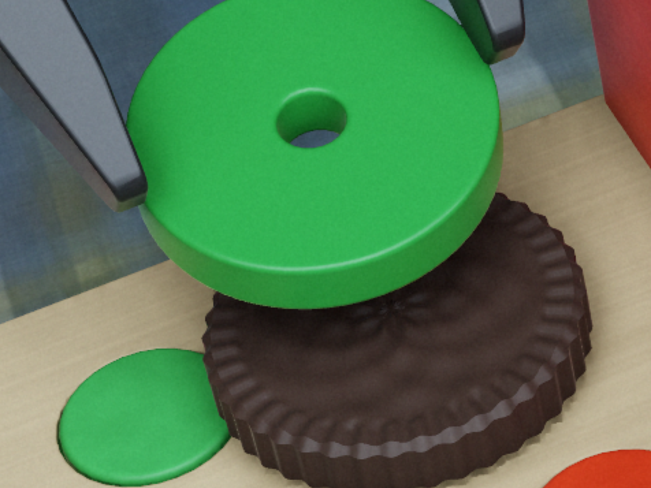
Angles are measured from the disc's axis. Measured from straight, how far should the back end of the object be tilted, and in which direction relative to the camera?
12°, away from the camera

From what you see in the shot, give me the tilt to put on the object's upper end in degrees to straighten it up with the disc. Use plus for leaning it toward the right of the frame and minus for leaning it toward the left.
-3°

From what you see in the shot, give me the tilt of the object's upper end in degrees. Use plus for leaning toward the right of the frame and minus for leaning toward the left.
3°

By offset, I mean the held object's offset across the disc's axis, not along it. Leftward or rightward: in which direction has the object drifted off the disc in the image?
Leftward

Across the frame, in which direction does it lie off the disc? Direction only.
left

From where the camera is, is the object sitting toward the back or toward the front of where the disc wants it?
back

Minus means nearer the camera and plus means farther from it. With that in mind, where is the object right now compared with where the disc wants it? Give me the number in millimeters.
+9.5 mm
